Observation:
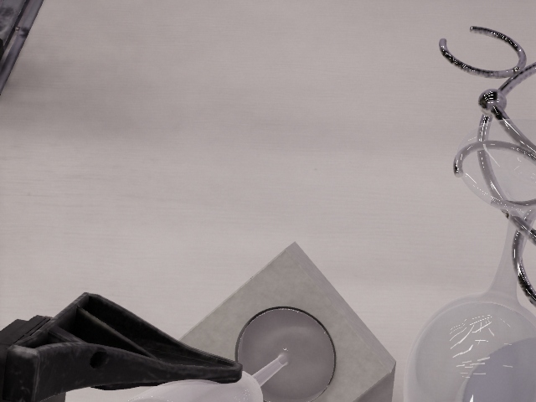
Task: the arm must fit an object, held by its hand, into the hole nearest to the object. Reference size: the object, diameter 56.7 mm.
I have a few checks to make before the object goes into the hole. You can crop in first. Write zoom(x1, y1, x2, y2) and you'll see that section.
zoom(170, 212, 360, 402)
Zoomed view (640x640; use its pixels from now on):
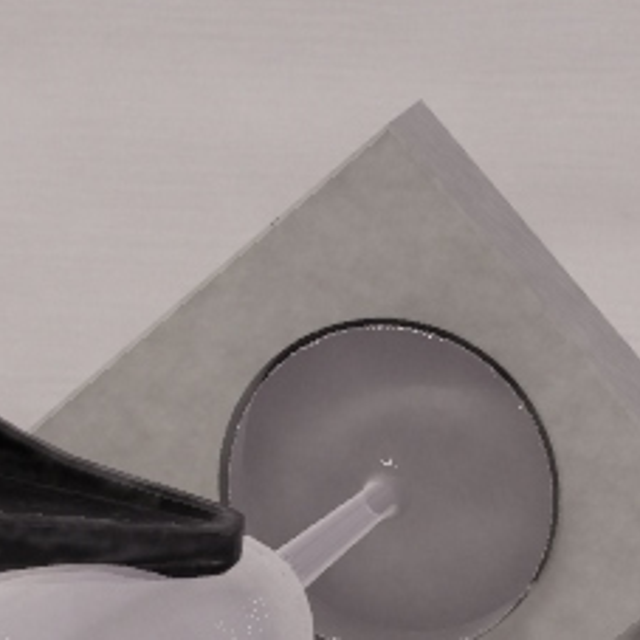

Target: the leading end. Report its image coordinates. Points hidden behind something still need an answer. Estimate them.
[390, 490]

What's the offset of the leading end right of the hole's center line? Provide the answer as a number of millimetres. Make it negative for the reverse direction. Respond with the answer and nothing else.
1.2

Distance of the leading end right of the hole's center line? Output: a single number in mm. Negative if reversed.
1.2

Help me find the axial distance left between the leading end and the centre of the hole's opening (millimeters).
3.3 mm

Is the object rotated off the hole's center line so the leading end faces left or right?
Right

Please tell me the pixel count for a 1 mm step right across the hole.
5.8

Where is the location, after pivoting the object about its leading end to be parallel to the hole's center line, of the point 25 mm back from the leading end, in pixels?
[360, 525]

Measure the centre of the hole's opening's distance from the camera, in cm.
70.0 cm

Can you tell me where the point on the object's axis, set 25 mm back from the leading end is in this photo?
[350, 522]

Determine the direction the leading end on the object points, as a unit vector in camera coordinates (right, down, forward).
[0.27, -0.08, 0.96]

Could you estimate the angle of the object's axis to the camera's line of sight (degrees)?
19°

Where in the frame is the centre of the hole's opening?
[387, 489]

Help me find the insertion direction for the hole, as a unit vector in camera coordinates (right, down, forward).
[0.21, -0.11, 0.97]

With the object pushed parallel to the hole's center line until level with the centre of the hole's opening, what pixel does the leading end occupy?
[394, 485]

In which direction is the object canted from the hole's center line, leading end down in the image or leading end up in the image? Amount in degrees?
Down, 1°

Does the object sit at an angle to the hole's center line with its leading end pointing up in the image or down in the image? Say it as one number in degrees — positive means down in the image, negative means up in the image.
1

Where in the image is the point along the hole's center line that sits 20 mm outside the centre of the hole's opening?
[363, 517]
